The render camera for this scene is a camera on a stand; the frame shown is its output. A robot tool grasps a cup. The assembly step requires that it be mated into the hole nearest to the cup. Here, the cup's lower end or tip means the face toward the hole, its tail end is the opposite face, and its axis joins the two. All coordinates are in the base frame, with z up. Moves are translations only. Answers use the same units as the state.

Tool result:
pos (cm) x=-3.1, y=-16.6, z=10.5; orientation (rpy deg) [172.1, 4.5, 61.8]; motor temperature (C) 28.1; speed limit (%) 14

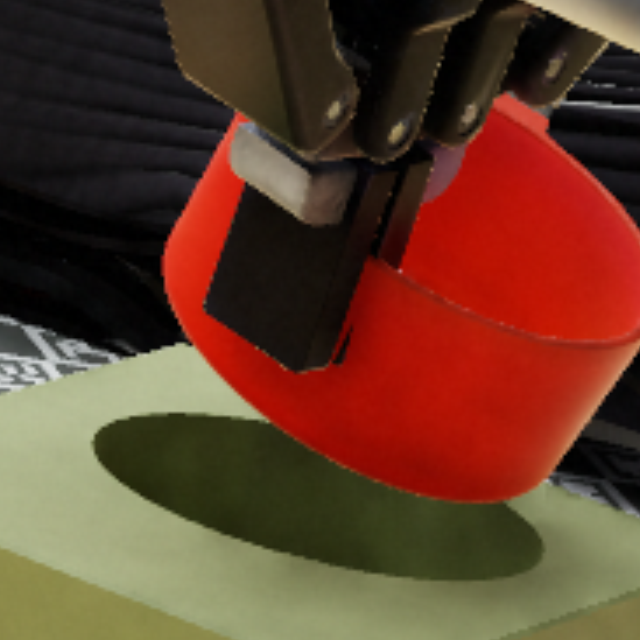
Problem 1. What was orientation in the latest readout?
[172.1, 4.5, 61.8]
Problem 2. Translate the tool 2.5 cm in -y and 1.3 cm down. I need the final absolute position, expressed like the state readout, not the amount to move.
x=-3.1, y=-19.1, z=9.2
